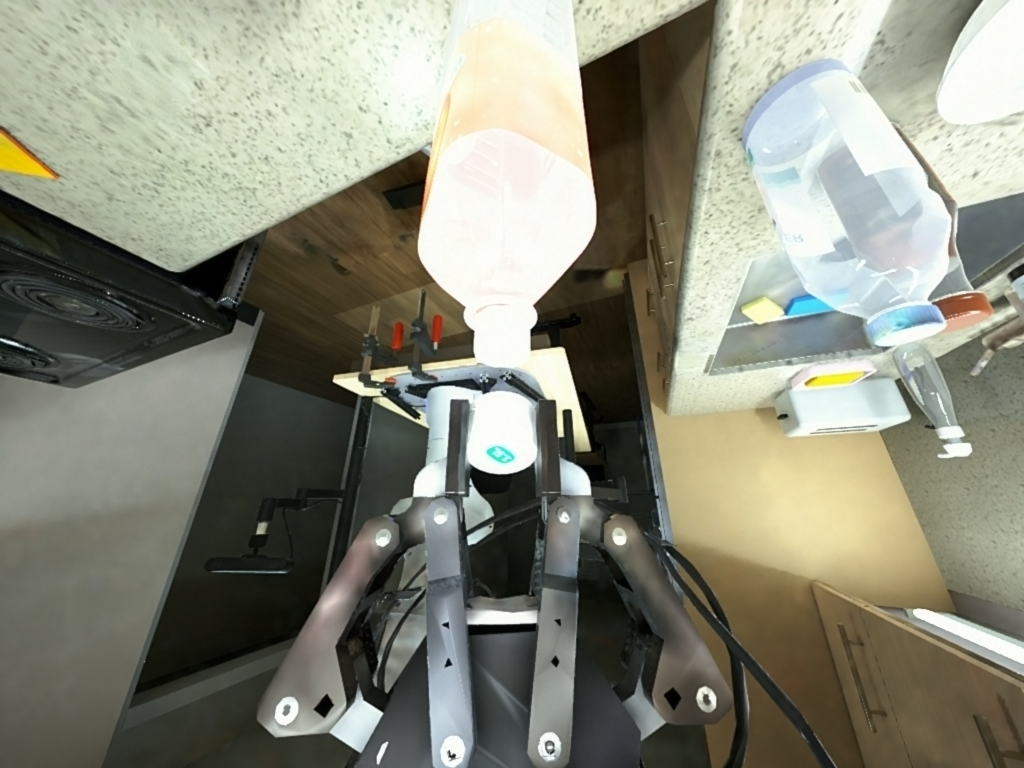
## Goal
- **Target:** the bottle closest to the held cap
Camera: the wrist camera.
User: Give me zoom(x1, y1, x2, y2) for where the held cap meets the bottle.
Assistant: zoom(370, 310, 590, 530)
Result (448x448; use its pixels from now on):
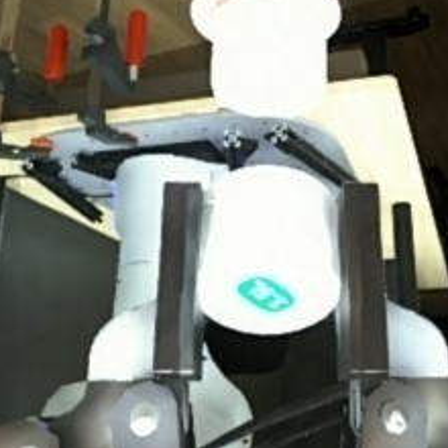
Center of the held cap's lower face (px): [267, 215]
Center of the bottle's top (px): [270, 92]
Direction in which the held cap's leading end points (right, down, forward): [-0.02, -0.66, 0.75]
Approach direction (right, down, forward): [0.00, -0.93, 0.37]
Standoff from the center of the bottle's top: 23.0 mm
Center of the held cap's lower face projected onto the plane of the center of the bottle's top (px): [269, 121]
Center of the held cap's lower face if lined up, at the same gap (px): [268, 194]
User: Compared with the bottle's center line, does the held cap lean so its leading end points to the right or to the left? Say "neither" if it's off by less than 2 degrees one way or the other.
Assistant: neither
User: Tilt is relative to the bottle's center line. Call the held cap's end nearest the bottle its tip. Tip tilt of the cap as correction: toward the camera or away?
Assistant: As correction, the tip should be tilted 27° toward the camera.
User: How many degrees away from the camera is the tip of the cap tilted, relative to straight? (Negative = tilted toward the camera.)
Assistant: 27°
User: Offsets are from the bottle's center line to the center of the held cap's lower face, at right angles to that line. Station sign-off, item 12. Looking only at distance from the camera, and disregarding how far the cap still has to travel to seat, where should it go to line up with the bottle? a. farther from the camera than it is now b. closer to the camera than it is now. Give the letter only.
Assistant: b
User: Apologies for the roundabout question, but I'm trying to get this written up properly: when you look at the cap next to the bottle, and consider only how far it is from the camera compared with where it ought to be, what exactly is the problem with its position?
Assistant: It's too far from the camera
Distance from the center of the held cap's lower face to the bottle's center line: 15.1 mm
